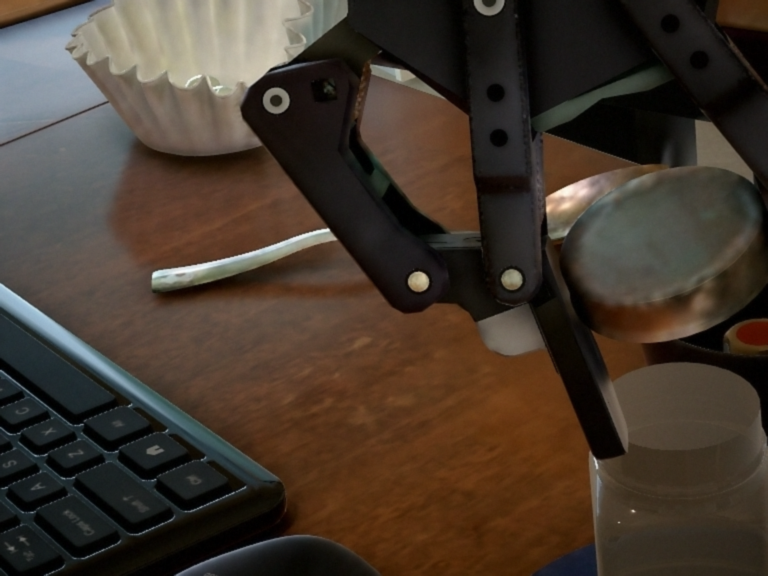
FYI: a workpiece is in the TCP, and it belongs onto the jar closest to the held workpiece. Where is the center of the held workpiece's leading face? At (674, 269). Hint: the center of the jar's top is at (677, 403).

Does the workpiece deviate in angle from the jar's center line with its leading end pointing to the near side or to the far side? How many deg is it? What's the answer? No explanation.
10.0° to the far side
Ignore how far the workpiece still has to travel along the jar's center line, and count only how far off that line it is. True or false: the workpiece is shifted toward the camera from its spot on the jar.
True
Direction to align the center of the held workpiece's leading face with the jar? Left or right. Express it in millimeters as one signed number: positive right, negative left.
-0.8
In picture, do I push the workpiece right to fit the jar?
No
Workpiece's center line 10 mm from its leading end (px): (660, 233)
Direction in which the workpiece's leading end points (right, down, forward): [0.38, 0.74, 0.56]
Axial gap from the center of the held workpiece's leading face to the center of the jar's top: 39.3 mm
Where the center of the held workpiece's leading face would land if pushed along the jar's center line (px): (682, 425)
